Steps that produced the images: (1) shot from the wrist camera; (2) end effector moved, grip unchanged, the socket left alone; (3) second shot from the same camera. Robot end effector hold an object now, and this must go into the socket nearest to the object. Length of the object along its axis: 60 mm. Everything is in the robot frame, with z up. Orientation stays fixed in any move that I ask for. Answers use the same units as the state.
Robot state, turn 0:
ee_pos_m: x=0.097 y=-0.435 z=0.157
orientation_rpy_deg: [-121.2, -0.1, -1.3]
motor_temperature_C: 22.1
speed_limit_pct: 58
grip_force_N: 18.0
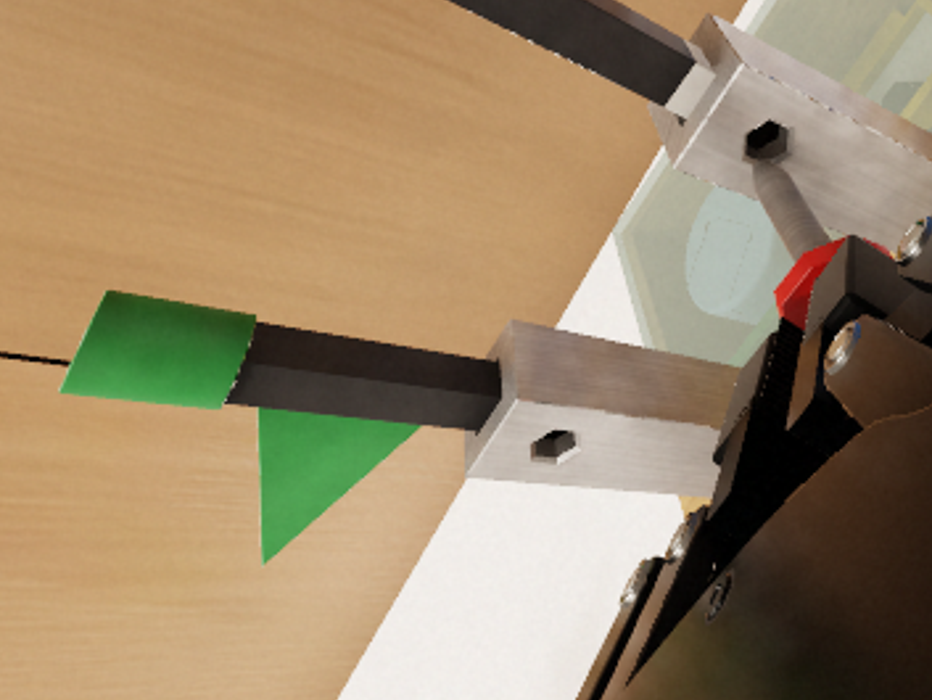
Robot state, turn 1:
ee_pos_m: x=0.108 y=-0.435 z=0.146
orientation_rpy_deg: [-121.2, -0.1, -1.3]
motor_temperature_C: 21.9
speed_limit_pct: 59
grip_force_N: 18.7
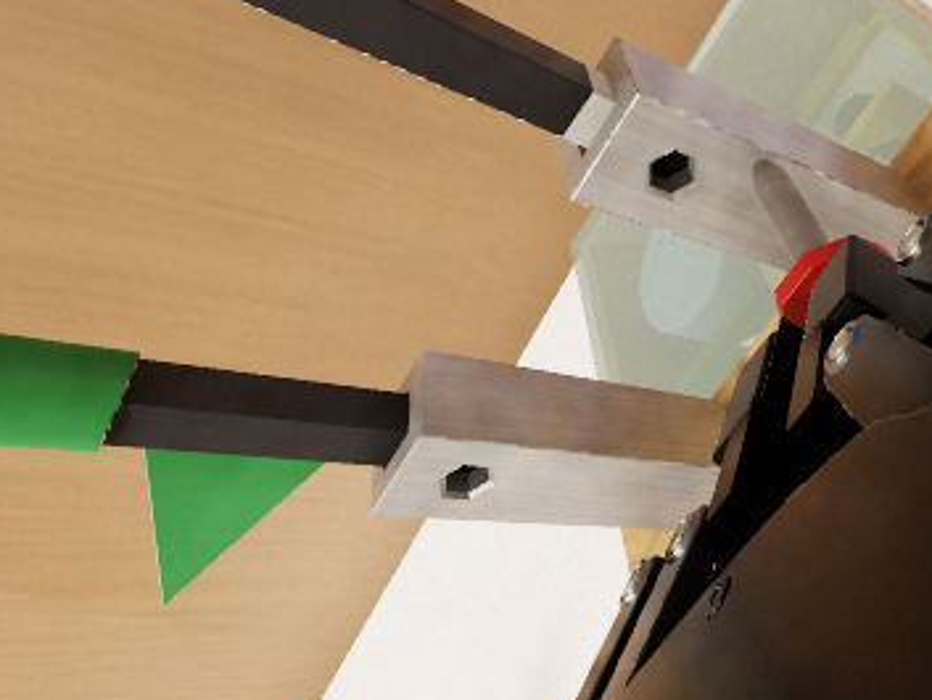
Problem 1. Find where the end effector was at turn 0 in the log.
x=0.097 y=-0.435 z=0.157
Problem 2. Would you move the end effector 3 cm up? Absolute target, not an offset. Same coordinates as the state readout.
x=0.108 y=-0.435 z=0.176
